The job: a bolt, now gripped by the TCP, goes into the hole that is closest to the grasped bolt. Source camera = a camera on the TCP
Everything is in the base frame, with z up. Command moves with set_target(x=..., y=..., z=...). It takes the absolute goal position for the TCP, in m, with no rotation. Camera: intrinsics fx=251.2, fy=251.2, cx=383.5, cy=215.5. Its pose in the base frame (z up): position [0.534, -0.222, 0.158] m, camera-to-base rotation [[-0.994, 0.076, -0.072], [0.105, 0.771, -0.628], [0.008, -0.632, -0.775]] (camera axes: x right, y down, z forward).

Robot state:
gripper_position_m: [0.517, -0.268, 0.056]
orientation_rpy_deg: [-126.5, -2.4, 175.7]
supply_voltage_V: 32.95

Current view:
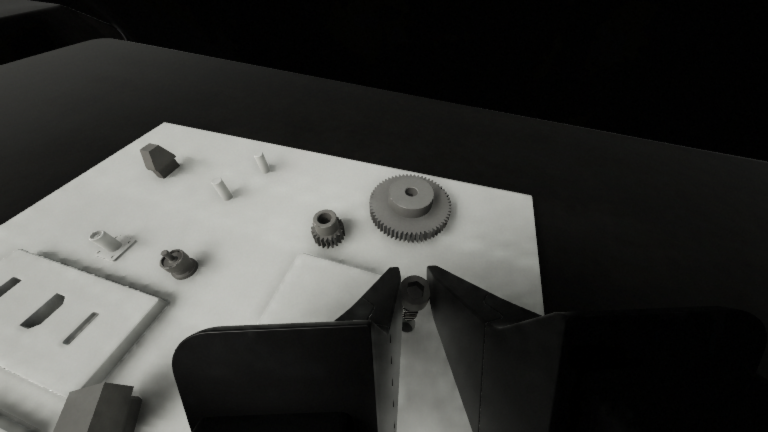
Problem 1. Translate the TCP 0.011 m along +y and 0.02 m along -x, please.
set_target(x=0.497, y=-0.257, z=0.056)
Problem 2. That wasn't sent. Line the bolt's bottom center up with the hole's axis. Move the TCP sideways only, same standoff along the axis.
set_target(x=0.517, y=-0.267, z=0.056)
